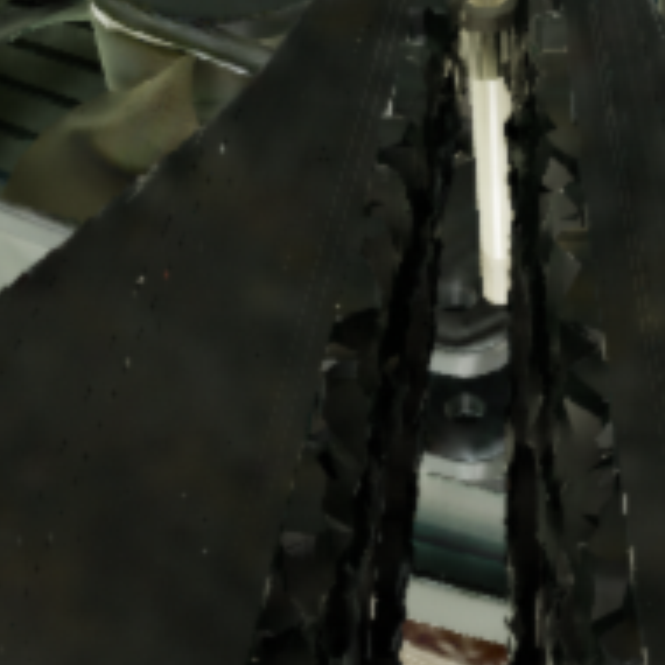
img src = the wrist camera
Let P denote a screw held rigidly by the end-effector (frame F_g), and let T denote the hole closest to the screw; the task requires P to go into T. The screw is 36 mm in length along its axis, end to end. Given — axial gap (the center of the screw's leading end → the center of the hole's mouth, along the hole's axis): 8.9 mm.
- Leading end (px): (502, 293)
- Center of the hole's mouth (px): (455, 296)
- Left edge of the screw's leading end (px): (483, 294)
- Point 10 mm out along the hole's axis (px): (449, 232)
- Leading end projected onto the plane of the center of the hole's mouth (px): (505, 349)
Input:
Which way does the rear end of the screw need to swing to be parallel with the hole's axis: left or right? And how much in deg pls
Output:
0°
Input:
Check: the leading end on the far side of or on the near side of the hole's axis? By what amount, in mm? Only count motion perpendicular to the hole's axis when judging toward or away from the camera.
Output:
Near side, 7.3 mm
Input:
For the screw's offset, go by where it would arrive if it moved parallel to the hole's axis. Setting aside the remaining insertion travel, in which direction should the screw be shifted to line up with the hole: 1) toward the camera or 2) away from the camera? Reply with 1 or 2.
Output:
2
